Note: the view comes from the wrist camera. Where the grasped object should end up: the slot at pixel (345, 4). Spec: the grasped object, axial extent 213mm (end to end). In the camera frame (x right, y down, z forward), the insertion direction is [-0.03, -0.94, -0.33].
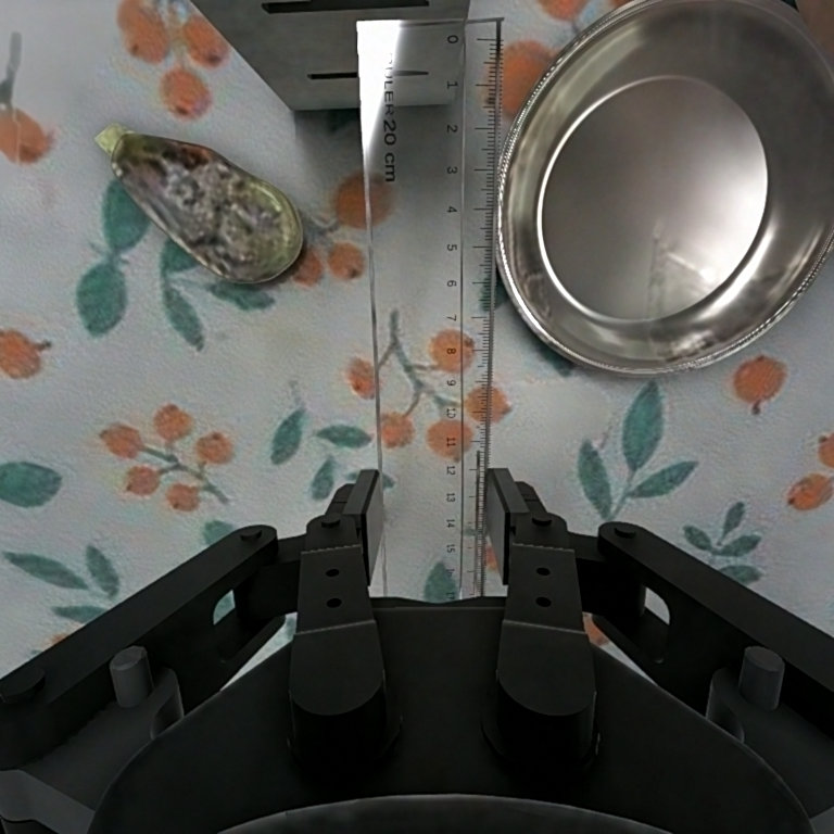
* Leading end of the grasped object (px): [429, 18]
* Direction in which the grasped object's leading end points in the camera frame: [-0.02, -0.95, -0.30]
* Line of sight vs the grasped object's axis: 66 degrees
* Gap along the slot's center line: 2.3 mm
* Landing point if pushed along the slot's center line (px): [428, 7]
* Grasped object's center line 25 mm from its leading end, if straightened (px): [431, 132]
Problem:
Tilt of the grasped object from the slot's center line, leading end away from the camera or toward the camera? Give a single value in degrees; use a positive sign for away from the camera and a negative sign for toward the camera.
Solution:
2
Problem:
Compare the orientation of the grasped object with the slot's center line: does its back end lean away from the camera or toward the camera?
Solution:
Toward
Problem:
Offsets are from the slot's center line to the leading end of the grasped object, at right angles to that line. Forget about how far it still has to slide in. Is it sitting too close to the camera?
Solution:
No
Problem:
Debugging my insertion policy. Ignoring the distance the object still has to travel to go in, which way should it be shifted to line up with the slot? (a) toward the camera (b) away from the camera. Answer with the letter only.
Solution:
a
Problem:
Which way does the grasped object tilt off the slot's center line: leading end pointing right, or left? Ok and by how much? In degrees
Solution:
0 degrees
